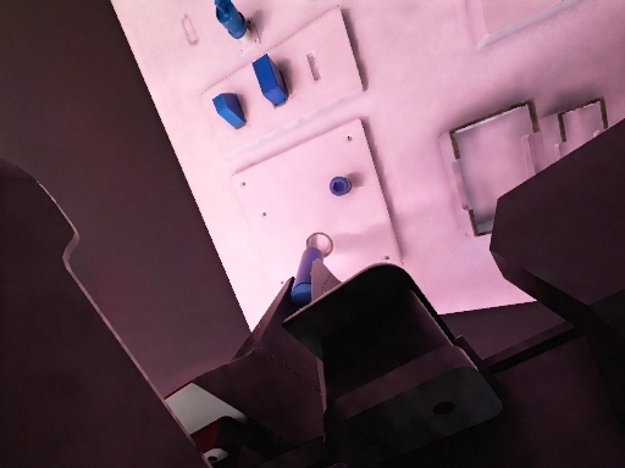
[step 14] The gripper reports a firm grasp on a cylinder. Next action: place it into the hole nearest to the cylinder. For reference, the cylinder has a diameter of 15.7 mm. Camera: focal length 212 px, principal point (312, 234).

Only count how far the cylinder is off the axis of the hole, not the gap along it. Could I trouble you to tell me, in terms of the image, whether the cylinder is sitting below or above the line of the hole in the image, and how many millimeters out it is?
Below, 2.7 mm
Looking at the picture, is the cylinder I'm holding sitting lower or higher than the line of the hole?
lower
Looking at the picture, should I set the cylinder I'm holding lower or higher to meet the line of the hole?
higher
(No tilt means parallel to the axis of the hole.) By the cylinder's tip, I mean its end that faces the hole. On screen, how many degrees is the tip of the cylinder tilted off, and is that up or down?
3°, up
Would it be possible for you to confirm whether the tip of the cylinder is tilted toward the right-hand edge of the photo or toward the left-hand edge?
It is tilted toward the left-hand edge.
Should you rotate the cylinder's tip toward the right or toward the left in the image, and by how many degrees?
Toward the right, 12°
